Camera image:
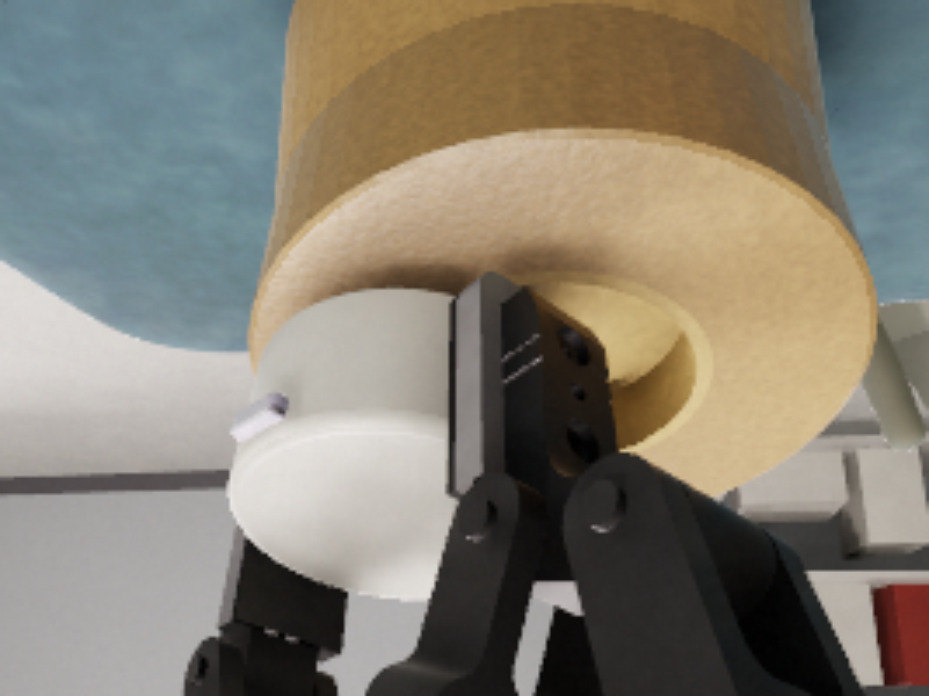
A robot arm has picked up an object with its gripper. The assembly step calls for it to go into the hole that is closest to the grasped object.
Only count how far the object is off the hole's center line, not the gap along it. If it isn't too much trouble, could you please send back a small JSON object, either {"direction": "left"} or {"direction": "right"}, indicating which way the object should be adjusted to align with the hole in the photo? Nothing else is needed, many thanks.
{"direction": "right"}

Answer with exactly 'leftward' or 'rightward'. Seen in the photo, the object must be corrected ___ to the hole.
rightward

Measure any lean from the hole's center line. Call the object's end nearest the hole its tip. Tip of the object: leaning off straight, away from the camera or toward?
Away

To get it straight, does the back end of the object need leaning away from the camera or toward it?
Away from the camera

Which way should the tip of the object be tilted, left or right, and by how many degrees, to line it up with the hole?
Left, 2 degrees

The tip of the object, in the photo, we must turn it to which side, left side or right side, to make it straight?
left

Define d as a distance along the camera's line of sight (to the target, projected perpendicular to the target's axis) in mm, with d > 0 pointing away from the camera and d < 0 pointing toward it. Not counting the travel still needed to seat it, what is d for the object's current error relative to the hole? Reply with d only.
-9.4
